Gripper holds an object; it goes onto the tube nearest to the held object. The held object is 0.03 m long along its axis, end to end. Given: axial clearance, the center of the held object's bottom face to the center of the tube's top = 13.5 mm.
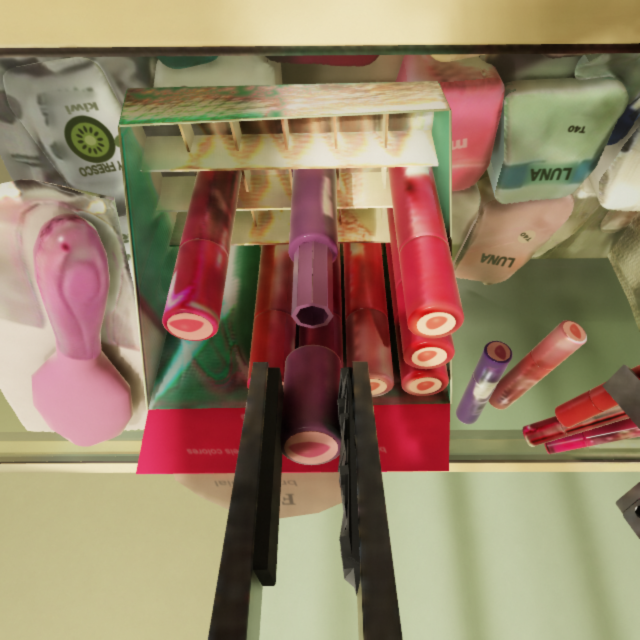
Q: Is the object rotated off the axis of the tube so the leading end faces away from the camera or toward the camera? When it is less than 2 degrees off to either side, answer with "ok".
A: away

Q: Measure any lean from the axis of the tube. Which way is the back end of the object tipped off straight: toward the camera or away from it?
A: The back end is tipped toward the camera.

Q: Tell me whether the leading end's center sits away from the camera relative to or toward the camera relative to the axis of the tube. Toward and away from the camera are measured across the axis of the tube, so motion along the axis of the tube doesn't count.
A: away

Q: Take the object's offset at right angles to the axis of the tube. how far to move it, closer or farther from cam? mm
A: closer, 6.4 mm
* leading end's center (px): (313,364)
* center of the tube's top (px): (312,316)
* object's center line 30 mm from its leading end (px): (311,447)
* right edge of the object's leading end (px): (341,364)
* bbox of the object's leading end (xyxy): [285, 343, 341, 383]
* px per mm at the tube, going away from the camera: 2.0
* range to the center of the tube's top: 15.6 cm
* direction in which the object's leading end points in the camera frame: [0.01, -0.64, 0.76]
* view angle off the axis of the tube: 52.4 degrees
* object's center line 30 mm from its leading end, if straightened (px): (311,460)
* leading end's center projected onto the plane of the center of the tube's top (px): (313,328)
